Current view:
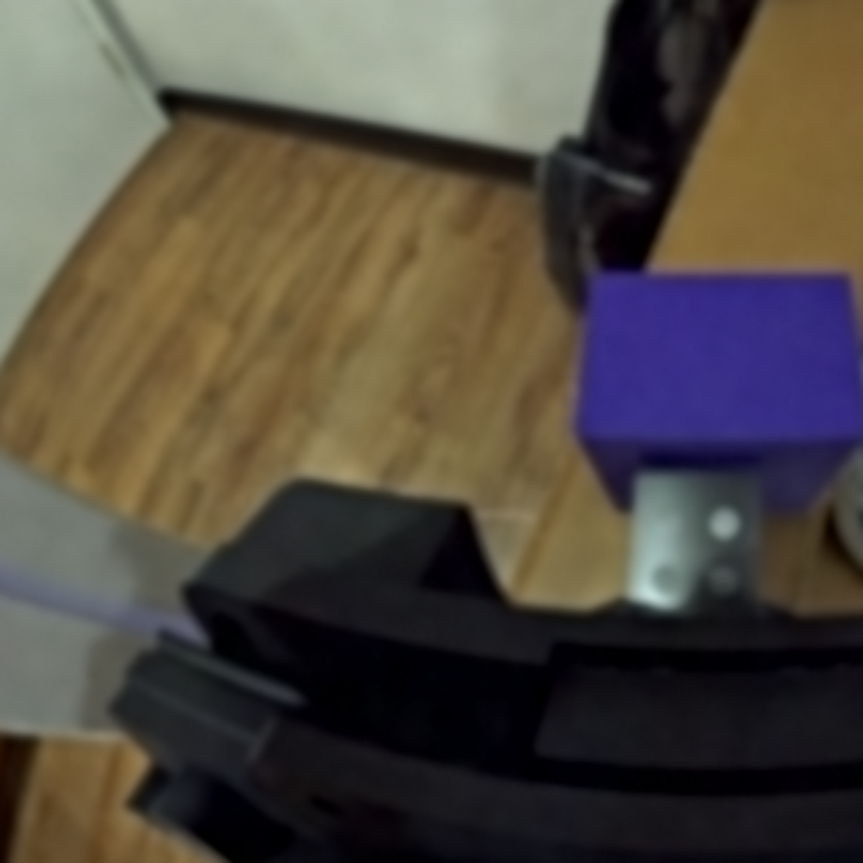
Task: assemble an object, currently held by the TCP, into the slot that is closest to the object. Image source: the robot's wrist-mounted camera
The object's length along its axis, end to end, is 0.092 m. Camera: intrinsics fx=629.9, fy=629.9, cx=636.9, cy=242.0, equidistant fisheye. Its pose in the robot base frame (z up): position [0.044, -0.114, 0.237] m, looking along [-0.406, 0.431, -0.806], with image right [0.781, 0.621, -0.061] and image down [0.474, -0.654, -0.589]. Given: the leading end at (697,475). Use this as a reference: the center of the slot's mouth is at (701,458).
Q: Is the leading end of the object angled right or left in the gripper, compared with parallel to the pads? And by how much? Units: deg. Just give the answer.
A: Right, 0.2 deg
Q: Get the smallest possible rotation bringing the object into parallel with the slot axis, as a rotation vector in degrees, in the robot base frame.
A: [0, 0, 0]
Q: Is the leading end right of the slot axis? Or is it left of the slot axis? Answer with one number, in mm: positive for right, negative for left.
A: -0.8
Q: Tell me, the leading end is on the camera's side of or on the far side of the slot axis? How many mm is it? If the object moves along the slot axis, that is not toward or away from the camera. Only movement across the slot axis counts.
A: Unclear from this view: somewhere between 0.0 mm and 12.0 mm to the far side. A closer look or another angle would help.
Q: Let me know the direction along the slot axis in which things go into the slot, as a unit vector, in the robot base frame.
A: [-0.57, 0.82, 0.00]
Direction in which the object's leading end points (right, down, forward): [0.06, -0.80, 0.59]
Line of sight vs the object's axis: 74.7 deg
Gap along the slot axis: 3.5 mm
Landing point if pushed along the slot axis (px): (698,463)
